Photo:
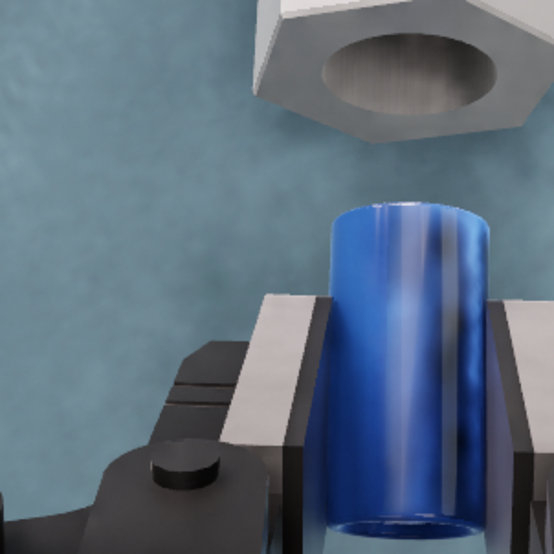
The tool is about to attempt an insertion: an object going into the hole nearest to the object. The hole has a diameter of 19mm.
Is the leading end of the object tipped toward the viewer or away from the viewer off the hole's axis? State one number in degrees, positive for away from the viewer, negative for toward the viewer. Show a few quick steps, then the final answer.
If it were straight, the object would be seen about 68° from end-on
It's seen about 72° from end-on
Its back end leans 72 - 68 = 4° away from the viewer, so its leading end points toward the viewer
So: -4
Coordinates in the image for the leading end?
(410, 226)
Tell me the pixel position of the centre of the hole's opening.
(409, 76)
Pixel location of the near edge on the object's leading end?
(410, 201)
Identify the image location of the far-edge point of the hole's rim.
(409, 114)
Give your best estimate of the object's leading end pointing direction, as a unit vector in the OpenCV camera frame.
[0.02, -0.91, 0.41]
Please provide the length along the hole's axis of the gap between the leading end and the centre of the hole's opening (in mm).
17.2 mm
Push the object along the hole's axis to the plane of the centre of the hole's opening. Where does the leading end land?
(410, 78)
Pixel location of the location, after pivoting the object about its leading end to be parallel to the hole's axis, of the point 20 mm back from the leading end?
(409, 418)
